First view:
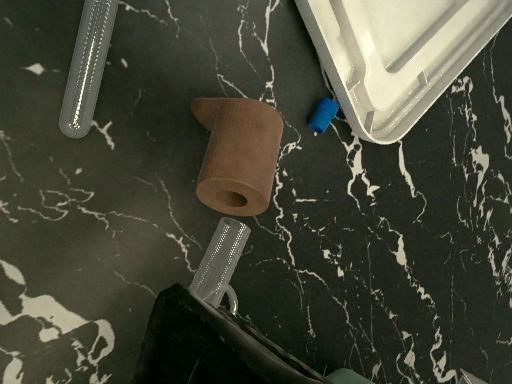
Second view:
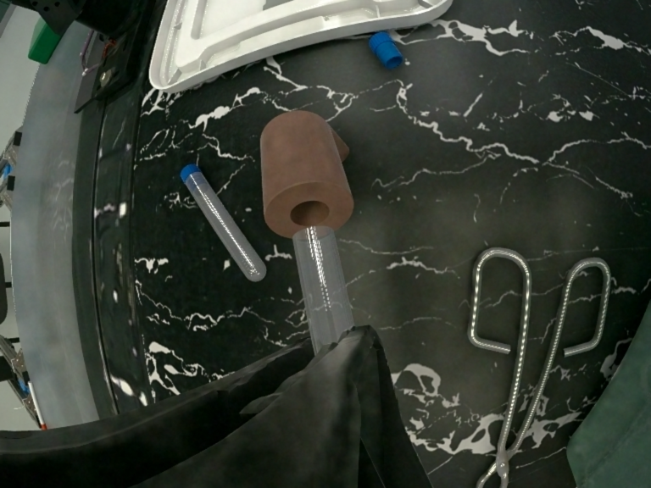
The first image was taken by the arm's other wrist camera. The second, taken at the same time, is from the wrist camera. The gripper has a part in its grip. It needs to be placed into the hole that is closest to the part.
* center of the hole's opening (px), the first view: (231, 199)
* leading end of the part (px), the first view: (235, 225)
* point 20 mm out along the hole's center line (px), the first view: (220, 245)
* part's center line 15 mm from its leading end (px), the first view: (219, 261)
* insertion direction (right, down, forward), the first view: [0.18, -0.86, 0.48]
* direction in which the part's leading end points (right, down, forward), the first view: [0.37, -0.85, 0.37]
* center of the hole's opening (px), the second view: (309, 213)
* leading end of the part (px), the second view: (313, 234)
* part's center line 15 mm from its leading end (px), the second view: (323, 284)
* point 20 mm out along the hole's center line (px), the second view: (319, 267)
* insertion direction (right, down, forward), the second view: [-0.17, -0.83, 0.53]
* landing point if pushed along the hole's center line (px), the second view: (307, 205)
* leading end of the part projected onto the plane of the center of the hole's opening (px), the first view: (241, 198)

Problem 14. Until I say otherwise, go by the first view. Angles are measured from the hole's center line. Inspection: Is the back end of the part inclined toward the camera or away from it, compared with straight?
The back end is inclined 7° away from the camera.

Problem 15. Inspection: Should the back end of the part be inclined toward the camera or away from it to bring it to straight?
The back end should be inclined 7° toward the camera.

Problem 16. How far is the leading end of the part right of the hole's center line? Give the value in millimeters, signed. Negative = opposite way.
4

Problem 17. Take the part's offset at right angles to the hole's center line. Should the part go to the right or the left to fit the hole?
It should go to the left.

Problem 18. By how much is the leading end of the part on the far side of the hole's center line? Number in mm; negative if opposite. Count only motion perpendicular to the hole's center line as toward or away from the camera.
-2

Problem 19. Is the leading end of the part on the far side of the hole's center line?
no

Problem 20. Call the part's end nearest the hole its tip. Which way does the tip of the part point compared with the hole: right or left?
Right

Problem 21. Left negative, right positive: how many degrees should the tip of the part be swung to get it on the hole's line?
-11°

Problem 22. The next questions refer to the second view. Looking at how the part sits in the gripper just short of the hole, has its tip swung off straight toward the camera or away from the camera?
Its tip has swung 13° toward the camera.

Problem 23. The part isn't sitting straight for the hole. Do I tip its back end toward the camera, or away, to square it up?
Toward
